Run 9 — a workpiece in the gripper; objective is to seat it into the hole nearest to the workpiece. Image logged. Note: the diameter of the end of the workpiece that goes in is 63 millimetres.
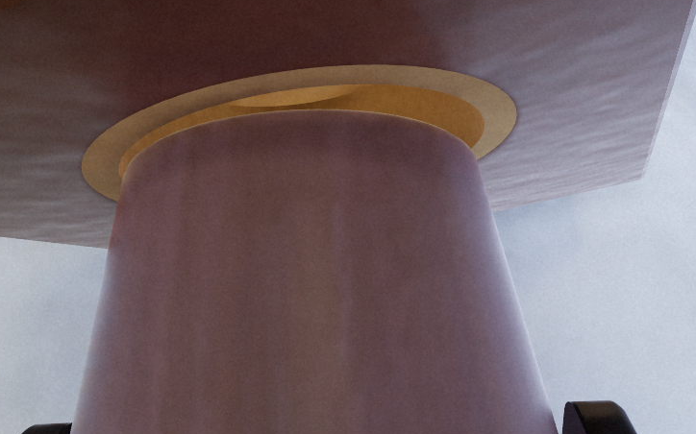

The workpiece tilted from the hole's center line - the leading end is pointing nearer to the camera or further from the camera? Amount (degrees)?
1° further
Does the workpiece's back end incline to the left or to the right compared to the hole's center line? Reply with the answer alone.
left
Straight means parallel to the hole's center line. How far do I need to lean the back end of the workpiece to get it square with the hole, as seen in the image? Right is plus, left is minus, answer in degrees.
5°
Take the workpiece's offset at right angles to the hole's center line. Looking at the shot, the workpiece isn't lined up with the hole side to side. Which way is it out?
Left
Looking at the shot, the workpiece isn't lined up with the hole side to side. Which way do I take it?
Right
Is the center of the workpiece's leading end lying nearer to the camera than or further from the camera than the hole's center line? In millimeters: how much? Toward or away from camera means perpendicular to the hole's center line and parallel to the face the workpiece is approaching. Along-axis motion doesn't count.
5.7 mm nearer
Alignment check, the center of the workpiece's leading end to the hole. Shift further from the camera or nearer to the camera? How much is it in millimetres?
5.7 mm further
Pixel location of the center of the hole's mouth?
(308, 163)
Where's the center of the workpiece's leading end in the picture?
(304, 171)
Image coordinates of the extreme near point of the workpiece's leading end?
(294, 103)
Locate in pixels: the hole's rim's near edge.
(298, 88)
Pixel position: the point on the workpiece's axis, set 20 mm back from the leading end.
(309, 293)
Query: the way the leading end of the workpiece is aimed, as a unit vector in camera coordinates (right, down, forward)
[-0.07, -0.93, 0.35]
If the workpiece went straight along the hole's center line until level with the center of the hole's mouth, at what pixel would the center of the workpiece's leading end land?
(301, 153)
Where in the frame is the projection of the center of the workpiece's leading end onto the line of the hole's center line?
(310, 179)
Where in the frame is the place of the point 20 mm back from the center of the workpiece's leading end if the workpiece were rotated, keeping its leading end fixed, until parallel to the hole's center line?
(320, 292)
